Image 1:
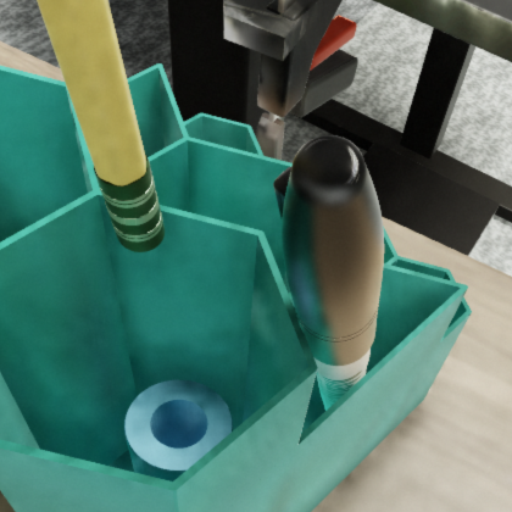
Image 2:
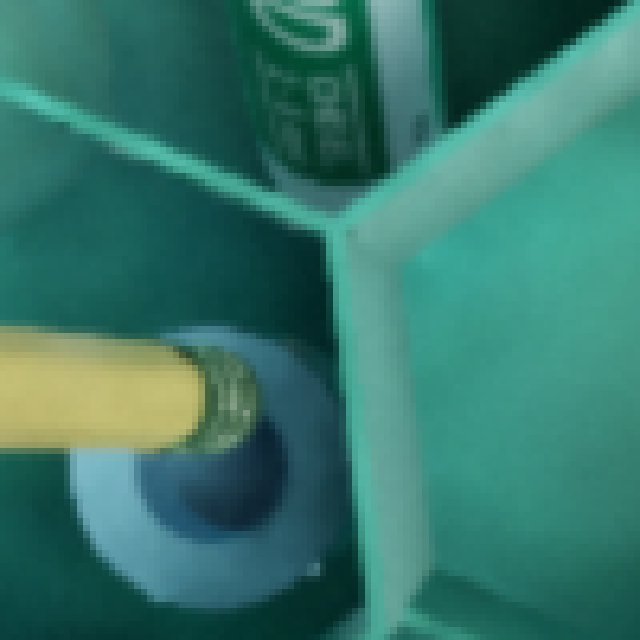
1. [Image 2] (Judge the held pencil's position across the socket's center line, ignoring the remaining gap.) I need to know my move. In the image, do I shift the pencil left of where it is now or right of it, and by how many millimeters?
Left of it, 5.1 mm
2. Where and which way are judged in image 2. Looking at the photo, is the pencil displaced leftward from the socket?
No
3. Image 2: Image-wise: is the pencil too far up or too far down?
Too far up
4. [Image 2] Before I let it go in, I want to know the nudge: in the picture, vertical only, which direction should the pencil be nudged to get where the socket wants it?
Down
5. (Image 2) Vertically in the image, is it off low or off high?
High
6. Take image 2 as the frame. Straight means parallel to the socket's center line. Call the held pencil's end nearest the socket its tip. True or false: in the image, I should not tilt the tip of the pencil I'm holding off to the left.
False
